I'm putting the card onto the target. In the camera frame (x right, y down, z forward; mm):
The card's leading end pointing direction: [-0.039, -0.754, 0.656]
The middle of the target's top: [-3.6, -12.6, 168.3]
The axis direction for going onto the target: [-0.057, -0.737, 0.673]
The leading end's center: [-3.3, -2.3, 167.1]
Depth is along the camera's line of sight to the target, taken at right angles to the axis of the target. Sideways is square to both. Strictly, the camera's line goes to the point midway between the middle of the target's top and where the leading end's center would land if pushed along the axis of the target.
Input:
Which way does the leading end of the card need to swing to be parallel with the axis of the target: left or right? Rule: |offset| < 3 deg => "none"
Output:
none
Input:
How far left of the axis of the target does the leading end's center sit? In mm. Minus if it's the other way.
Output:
0
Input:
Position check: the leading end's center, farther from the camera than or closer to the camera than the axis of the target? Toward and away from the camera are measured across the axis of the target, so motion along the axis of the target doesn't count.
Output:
farther
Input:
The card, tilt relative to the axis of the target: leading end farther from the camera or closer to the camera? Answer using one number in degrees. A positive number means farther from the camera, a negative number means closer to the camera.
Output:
-1.3
